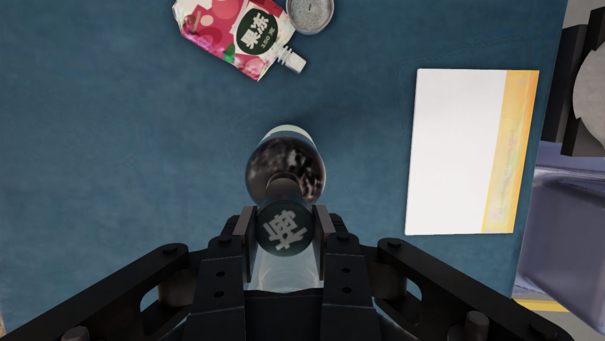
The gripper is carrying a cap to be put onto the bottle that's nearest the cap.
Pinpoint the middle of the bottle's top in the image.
(283, 196)

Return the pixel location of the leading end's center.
(285, 218)

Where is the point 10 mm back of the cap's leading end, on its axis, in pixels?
(284, 226)

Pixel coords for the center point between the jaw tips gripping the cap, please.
(285, 227)

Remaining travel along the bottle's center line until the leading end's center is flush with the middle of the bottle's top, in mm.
33.2 mm

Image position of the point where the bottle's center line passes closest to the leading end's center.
(281, 215)

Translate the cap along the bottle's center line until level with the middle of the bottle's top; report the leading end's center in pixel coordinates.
(286, 198)

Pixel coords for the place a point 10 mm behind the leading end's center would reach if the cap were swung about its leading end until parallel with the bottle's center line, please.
(284, 226)
